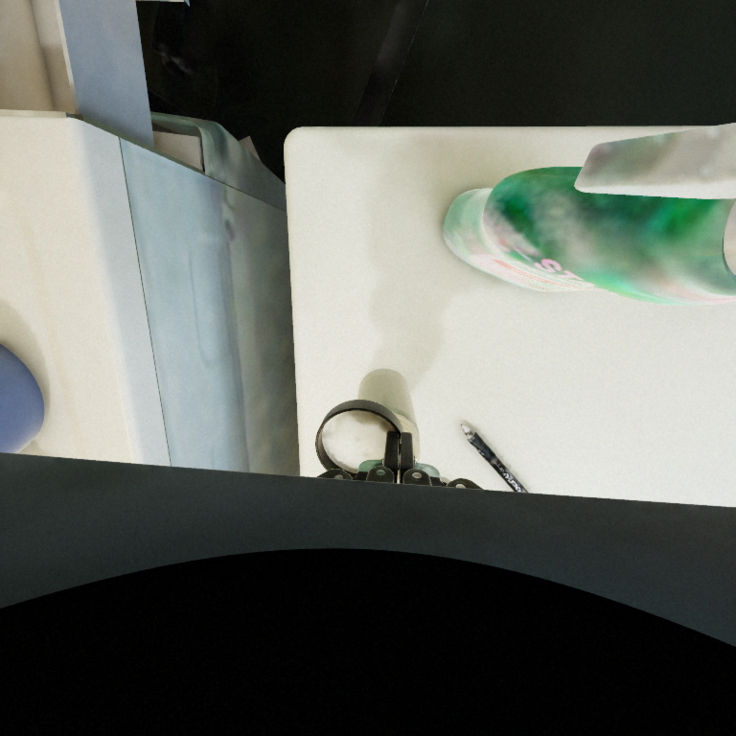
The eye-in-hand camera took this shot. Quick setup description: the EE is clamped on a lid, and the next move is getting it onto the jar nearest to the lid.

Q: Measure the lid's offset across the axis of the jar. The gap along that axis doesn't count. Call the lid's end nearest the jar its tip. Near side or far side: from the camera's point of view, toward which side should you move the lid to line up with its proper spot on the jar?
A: Far side
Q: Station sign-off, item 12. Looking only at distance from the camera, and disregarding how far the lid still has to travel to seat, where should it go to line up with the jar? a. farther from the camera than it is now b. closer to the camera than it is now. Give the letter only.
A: a
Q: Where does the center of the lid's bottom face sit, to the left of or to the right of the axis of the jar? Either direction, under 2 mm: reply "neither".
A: Left
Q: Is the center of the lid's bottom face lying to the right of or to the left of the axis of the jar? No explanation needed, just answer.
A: Left
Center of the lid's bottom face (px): (362, 437)
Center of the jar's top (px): (385, 454)
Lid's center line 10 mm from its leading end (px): (360, 446)
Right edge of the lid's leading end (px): (405, 439)
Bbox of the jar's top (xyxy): [351, 423, 420, 483]
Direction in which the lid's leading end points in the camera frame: [0.11, -0.31, 0.94]
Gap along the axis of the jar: 7.6 mm
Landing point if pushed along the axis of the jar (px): (362, 431)
